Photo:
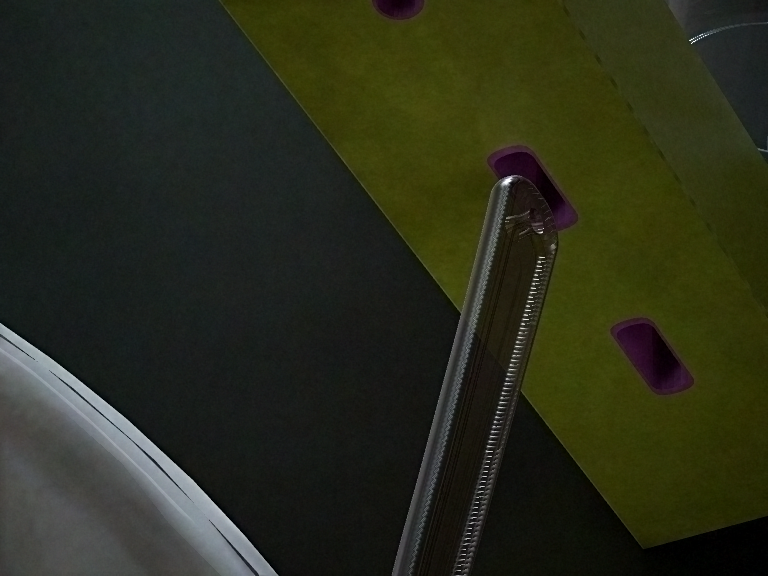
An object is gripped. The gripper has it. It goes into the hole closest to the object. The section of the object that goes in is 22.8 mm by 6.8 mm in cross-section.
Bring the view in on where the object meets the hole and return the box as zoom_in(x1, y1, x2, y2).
zoom_in(350, 160, 720, 530)
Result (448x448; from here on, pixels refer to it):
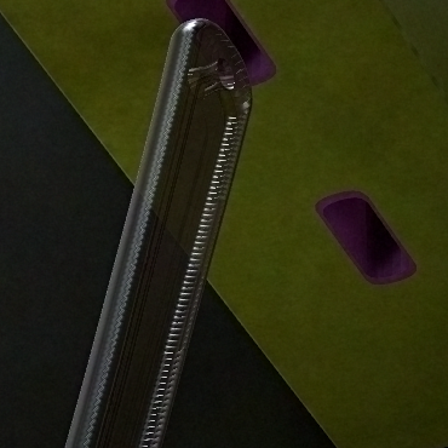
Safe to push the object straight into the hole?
Not yet. Swing the object's back end 8 degrees to the right and 6 degrees further from the camera, pivoting on its leading end. Turn it 4 degrees clockwise, as seen from its back end. Then push it straight in.
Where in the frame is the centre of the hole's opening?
(221, 36)
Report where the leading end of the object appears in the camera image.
(219, 42)
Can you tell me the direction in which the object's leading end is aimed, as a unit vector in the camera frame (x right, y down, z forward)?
[0.20, -0.66, 0.72]
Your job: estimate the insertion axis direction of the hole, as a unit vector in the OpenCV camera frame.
[0.06, -0.74, 0.66]
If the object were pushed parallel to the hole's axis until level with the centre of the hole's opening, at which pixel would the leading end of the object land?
(219, 34)
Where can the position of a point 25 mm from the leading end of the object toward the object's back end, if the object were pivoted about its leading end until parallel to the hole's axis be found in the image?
(215, 139)
